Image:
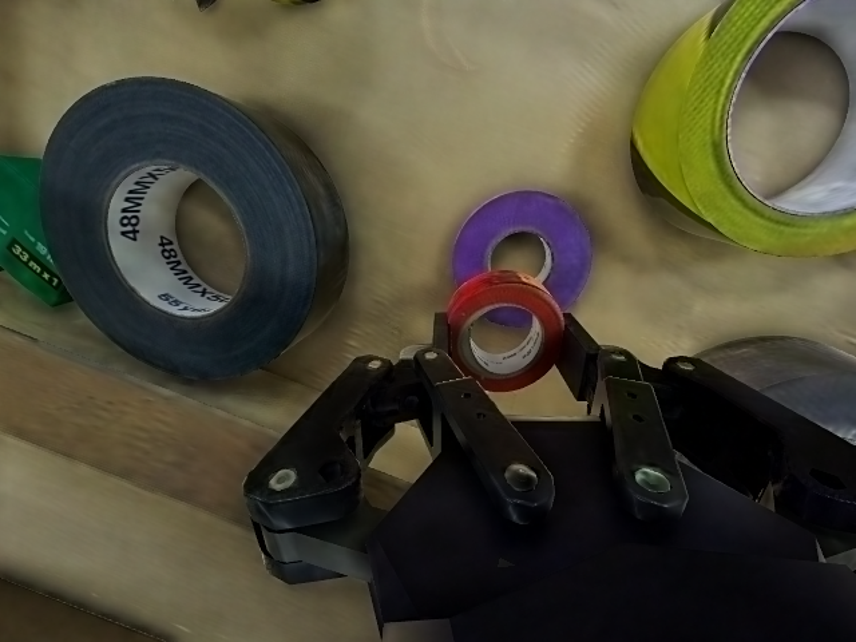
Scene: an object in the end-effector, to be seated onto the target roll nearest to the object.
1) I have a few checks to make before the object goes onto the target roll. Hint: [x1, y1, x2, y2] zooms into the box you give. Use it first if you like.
[350, 110, 680, 440]
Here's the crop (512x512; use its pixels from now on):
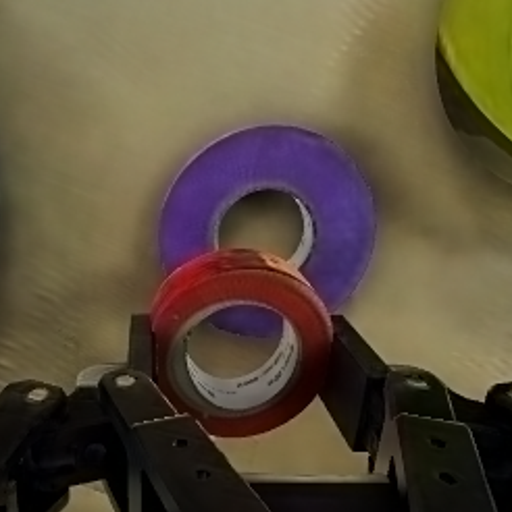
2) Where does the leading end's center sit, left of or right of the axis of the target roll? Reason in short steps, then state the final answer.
Leading end at (231, 332), target roll at (265, 238)
Gap along the axis ≈ 38.7 mm
Pushed straight on, it lands at (226, 296)
Its miss has a component of 35.6 px left
Scale that way ≈ 2.9 px/mm
Offset = 35.6 / 2.9 = 12.3 mm
=> left
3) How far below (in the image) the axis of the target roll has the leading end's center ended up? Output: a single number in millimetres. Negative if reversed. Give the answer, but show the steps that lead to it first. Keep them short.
Leading end at (231, 332), target roll at (265, 238)
Gap along the axis ≈ 38.7 mm
Pushed straight on, it lands at (226, 296)
Its miss has a component of 60.1 px down in the image
Scale that way ≈ 2.78 px/mm
Offset = 60.1 / 2.78 = 21.6 mm
=> 21.6
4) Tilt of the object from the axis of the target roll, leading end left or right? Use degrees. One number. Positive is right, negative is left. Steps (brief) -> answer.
Leading end at (231, 332)
10 mm back along its center line: (236, 347)
If it were straight, that would be at (233, 343)
The difference has a component of 3.9 px right
At about 3.63 px/mm, that's 3.9 / 3.63 = 1.1 mm
Its tail end leans asin(1.1 / 10) = 6° that way, so its leading end points left
=> -6
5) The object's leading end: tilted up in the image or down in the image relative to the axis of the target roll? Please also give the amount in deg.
up, 7°
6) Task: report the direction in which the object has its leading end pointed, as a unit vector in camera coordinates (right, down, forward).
[0.02, -0.43, 0.90]
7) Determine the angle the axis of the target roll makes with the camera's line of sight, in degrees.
12°
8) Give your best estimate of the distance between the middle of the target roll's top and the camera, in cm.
20.8 cm
